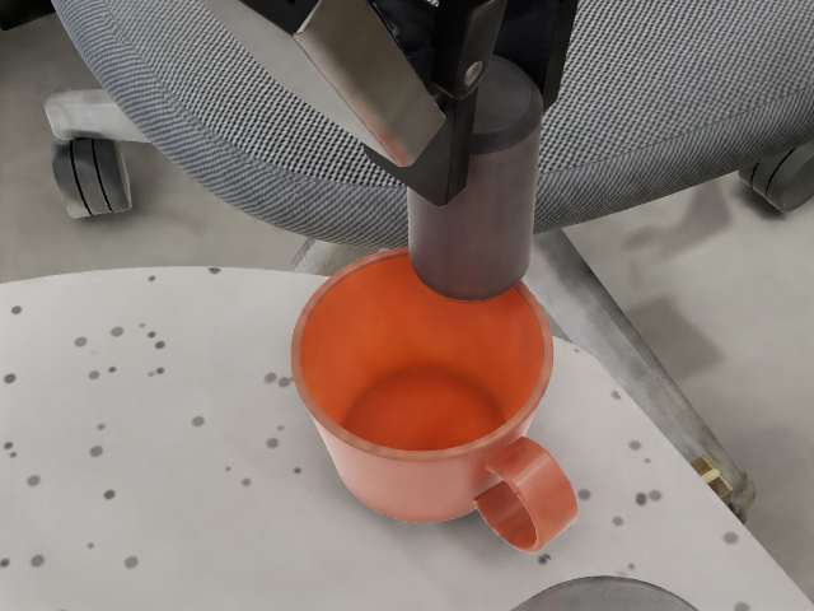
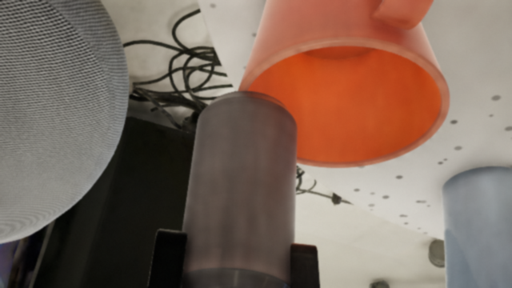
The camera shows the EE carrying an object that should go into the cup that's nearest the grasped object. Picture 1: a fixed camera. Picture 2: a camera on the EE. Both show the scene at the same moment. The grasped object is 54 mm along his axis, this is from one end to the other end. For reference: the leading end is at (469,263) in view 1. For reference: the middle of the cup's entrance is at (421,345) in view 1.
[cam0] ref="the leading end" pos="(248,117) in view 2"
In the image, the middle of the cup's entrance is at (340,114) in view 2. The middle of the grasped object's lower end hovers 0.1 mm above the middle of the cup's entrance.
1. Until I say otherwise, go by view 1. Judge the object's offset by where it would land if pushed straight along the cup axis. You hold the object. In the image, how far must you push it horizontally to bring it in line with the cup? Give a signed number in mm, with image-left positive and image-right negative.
+11.0 mm

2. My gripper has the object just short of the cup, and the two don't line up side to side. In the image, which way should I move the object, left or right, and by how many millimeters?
Left, 11.0 mm

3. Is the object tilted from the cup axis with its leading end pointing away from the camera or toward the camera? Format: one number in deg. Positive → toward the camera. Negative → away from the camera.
0

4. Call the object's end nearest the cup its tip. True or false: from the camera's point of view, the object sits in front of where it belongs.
False

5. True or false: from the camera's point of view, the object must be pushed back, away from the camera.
False
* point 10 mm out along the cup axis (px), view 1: (420,318)
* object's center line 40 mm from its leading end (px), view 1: (472,140)
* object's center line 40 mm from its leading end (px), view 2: (237,249)
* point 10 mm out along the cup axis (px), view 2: (341,144)
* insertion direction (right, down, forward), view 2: [0.05, -0.83, 0.55]
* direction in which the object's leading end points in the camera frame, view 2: [0.06, -0.83, 0.55]
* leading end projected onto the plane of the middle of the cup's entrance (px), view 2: (248,116)
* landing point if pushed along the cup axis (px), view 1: (469,263)
